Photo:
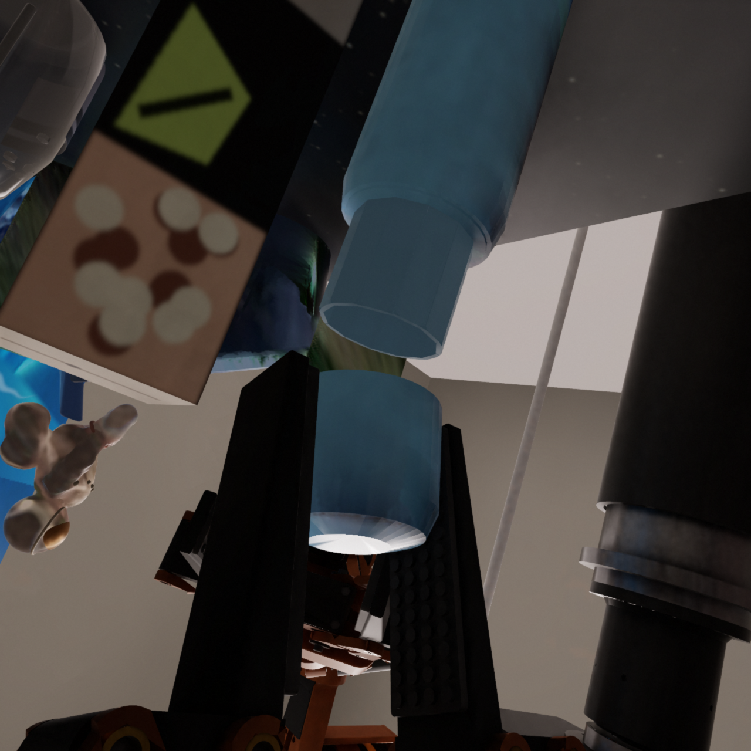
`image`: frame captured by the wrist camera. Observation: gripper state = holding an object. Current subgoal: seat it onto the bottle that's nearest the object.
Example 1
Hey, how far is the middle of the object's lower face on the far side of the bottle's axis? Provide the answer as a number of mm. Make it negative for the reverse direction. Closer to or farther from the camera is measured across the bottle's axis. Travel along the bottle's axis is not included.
-2
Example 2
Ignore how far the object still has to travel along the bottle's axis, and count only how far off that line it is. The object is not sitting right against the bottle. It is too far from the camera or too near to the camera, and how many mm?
Too near to the camera, by 2 mm.
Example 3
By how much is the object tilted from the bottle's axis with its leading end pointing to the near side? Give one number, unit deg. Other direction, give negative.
-15
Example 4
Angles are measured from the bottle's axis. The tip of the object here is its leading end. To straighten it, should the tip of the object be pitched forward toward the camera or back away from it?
The tip should be pitched forward toward the camera.
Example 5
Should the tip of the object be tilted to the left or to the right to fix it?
The tip should be tilted to the right.
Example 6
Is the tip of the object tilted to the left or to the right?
The tip is tilted to the left.
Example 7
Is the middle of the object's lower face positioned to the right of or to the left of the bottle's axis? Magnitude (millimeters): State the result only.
2 mm right
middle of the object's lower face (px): [361, 409]
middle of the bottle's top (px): [380, 333]
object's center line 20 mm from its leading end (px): [354, 489]
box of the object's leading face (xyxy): [281, 369, 442, 440]
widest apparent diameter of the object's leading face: 161 px
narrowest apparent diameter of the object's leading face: 69 px
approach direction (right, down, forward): [0.31, -0.92, 0.25]
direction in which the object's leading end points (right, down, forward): [0.07, -0.87, 0.48]
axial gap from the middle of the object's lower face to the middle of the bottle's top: 20 mm
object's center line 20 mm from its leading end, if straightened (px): [334, 489]
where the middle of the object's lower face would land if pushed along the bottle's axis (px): [387, 333]
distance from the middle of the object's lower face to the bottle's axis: 2 mm
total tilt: 19°
